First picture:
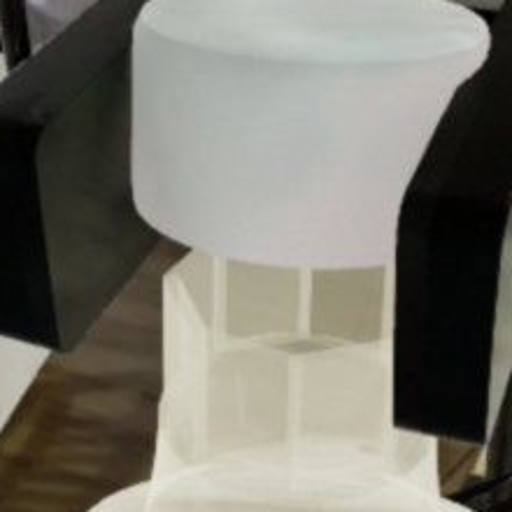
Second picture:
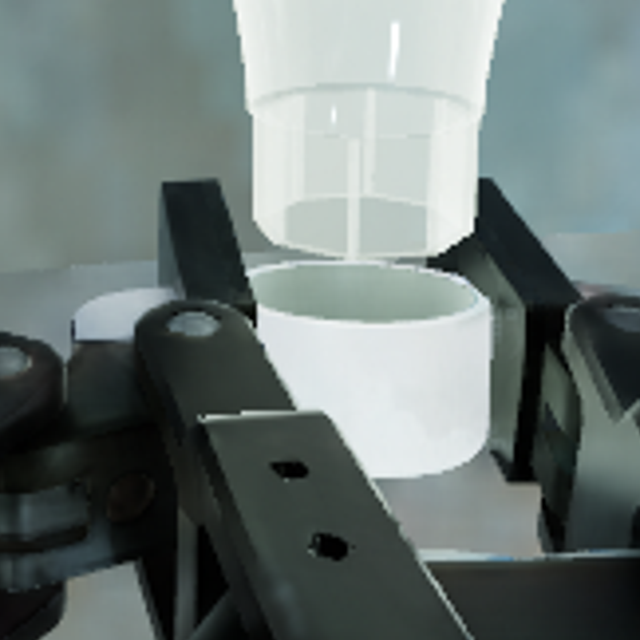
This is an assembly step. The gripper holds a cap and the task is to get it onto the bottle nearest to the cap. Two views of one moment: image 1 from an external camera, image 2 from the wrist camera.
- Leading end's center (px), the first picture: (303, 199)
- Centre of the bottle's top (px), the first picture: (302, 284)
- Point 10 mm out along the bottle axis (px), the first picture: (306, 184)
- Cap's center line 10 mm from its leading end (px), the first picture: (309, 90)
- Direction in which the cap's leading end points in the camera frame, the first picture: [-0.03, 0.94, 0.34]
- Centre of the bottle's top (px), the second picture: (360, 223)
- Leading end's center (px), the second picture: (355, 290)
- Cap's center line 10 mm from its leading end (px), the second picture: (354, 374)
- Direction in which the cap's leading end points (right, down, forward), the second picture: [-0.01, -0.99, -0.12]
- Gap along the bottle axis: 7 mm
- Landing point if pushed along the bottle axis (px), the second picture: (357, 230)
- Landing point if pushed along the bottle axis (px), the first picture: (301, 271)
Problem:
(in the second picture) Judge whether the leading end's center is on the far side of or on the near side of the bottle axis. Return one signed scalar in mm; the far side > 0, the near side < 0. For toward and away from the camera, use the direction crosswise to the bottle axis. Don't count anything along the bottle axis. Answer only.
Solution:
-2
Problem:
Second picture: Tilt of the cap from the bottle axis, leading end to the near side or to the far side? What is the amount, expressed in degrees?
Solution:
7 deg to the far side
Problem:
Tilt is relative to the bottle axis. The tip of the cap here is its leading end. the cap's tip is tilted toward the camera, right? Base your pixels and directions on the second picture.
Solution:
no
